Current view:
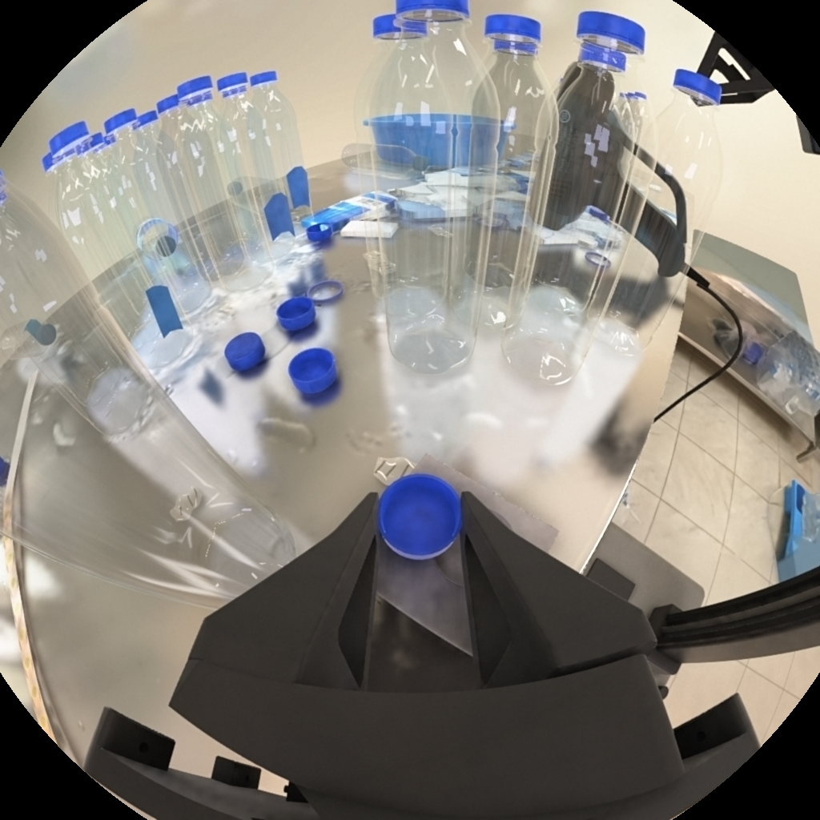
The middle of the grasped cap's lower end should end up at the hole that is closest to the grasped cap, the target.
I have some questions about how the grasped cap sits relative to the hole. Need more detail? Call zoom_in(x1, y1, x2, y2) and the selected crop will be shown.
zoom_in(280, 310, 600, 630)
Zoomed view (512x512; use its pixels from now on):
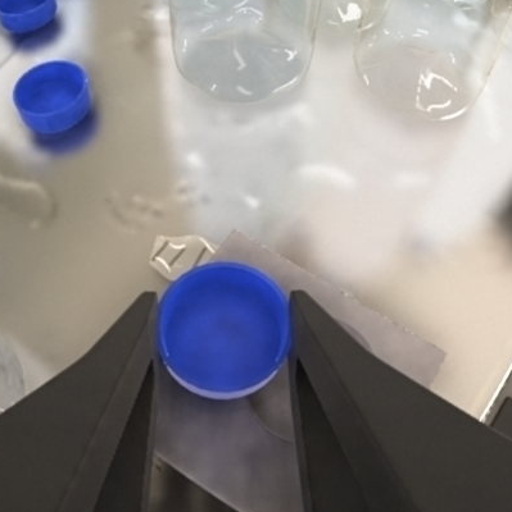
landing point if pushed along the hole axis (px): (223, 342)
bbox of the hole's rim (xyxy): [243, 313, 379, 444]
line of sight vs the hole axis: 16°
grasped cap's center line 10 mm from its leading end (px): (223, 326)
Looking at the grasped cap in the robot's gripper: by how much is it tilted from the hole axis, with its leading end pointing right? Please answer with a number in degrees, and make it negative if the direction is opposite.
-1
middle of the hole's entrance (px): (312, 377)
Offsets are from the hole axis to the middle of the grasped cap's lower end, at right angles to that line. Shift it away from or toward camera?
Toward
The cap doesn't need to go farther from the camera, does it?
No, it doesn't.
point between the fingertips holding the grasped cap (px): (223, 313)
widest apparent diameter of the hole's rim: 137 px
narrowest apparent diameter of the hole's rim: 130 px
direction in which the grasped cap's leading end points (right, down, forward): [0.01, 0.57, 0.82]
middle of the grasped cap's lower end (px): (223, 338)
